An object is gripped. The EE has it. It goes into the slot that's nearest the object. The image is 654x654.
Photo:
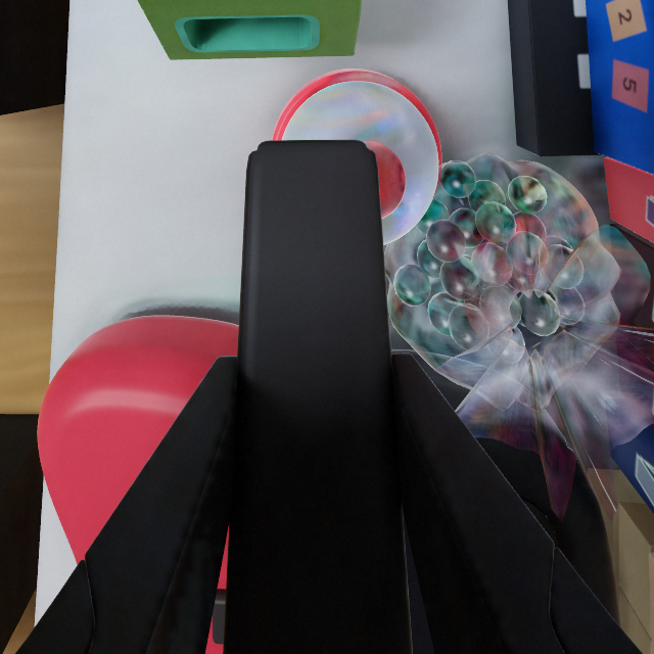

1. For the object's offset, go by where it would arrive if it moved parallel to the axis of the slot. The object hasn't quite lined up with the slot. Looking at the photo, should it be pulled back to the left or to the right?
It should be pulled back to the left.
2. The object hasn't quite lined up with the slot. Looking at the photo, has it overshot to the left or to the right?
It has overshot to the right.
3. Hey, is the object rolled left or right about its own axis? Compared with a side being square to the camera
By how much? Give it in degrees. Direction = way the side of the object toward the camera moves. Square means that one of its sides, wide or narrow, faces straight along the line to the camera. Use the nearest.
Right, 1°
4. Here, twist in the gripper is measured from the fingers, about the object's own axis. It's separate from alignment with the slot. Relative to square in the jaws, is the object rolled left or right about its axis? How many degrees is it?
0°
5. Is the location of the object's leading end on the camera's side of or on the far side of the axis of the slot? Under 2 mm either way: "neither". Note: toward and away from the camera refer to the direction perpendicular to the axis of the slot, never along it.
neither
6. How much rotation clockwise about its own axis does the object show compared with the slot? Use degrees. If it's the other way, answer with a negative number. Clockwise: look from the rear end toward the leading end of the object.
1
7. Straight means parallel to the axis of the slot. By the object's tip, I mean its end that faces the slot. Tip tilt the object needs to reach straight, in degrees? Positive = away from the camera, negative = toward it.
+9°
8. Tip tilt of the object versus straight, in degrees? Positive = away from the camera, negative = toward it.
-9°
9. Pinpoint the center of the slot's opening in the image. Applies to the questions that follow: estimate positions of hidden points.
[249, 34]
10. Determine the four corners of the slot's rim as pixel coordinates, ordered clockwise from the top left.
[179, 19], [311, 16], [311, 48], [193, 50]
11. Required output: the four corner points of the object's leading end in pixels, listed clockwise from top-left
[256, 138], [367, 137], [361, 145], [261, 146]
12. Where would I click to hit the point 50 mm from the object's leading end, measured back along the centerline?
[314, 436]
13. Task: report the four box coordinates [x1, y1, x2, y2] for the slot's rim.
[179, 16, 311, 50]
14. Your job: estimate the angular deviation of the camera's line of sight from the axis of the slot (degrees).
59°
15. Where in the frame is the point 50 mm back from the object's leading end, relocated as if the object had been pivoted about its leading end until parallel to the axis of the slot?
[319, 449]
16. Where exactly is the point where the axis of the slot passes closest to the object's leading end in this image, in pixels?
[242, 142]
